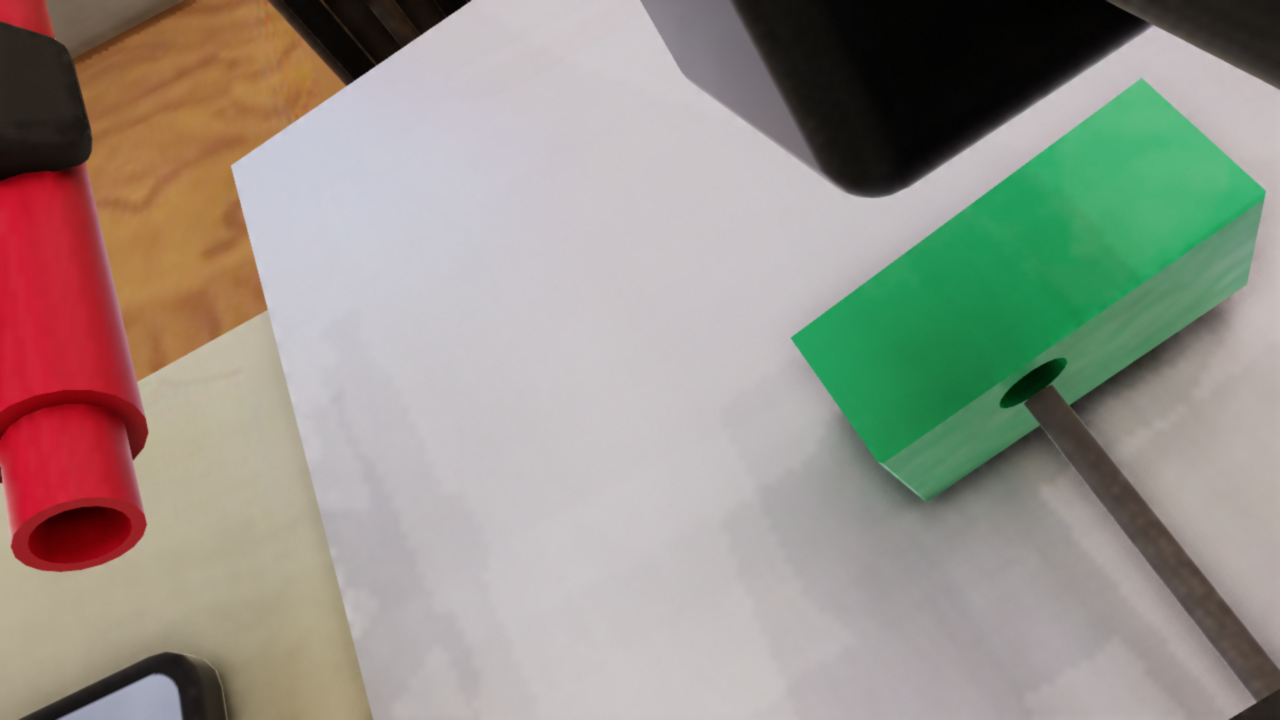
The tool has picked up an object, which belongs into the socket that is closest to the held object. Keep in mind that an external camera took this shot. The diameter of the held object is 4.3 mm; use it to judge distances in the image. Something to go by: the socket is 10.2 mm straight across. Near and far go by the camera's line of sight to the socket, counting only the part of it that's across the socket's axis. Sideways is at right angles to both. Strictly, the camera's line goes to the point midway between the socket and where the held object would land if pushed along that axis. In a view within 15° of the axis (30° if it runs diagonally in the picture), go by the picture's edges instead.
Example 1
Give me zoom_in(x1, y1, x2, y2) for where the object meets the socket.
zoom_in(910, 300, 1240, 630)
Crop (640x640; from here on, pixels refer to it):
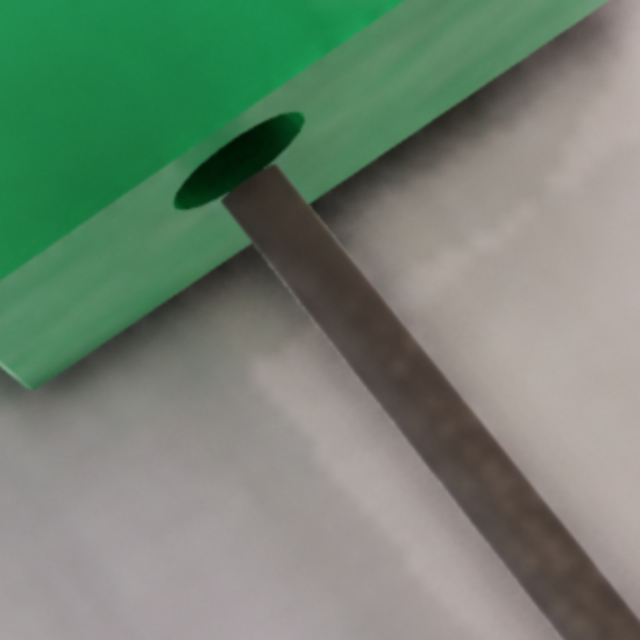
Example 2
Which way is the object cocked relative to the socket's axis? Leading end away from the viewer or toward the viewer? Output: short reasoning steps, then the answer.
If it were straight, the object would be seen about 75° from end-on
It's seen about 83° from end-on
Its rear end leans 83 - 75 = 8° away from the viewer, so its leading end points toward the viewer
Answer: Toward
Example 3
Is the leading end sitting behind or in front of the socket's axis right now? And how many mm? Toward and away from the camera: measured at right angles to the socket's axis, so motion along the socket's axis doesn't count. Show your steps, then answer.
Leading end at (248, 183), socket at (238, 161)
Gap along the axis ≈ 1.4 mm
Pushed straight in, it lands at (235, 167)
Its miss has a component of 2.4 px away from the viewer
Scale that way ≈ 4.09 px/mm
Offset = 2.4 / 4.09 = 0.6 mm
Answer: 0.6 mm behind
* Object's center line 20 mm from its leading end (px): (447, 435)
